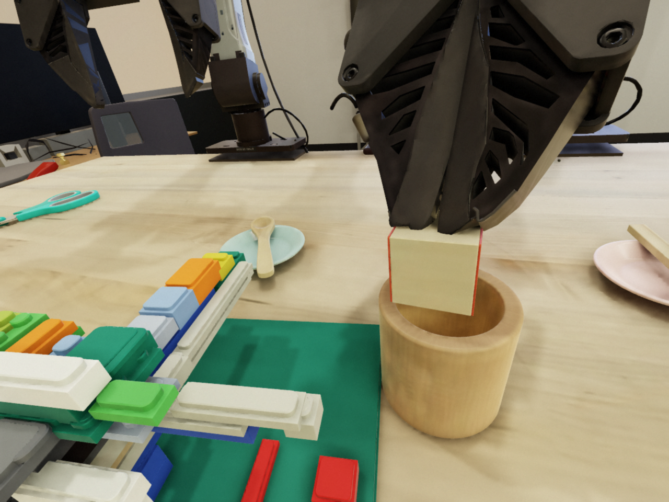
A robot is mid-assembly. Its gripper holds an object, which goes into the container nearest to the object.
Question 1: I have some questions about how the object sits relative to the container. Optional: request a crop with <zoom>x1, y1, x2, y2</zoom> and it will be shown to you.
<zoom>290, 180, 540, 430</zoom>
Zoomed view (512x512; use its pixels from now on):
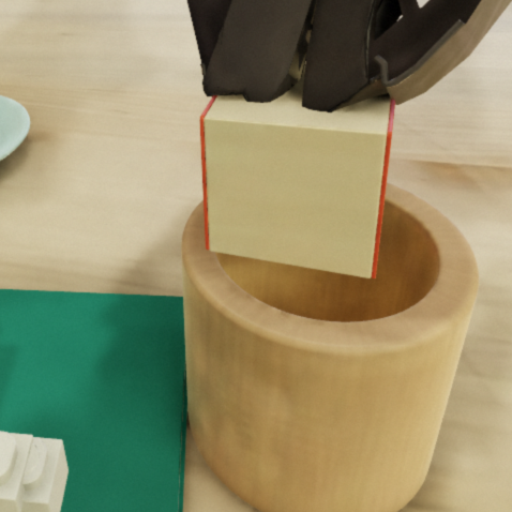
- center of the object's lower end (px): (298, 220)
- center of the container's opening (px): (321, 241)
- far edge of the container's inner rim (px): (325, 181)
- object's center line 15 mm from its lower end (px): (301, 155)
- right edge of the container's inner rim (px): (439, 256)
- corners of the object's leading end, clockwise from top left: (240, 174), (384, 191), (375, 280), (205, 251)
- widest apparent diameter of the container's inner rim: 227 px
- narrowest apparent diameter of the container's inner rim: 135 px
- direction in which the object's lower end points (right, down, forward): [0.12, 0.87, 0.47]
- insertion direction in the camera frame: [0.10, 0.85, 0.51]

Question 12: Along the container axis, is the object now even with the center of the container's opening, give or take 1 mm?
no
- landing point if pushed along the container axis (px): (296, 252)
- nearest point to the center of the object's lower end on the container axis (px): (324, 209)

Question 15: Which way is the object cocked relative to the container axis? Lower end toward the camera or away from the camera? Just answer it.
toward

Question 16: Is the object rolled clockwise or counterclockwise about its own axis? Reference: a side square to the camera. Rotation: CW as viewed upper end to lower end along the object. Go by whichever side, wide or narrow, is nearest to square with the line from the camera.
clockwise

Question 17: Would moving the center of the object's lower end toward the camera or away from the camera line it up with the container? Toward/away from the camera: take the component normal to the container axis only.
away

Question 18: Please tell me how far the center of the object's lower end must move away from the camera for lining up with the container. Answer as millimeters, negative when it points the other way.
4.6

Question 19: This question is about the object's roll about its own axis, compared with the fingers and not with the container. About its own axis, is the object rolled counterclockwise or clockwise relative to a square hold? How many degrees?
10° counterclockwise
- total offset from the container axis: 6.6 mm
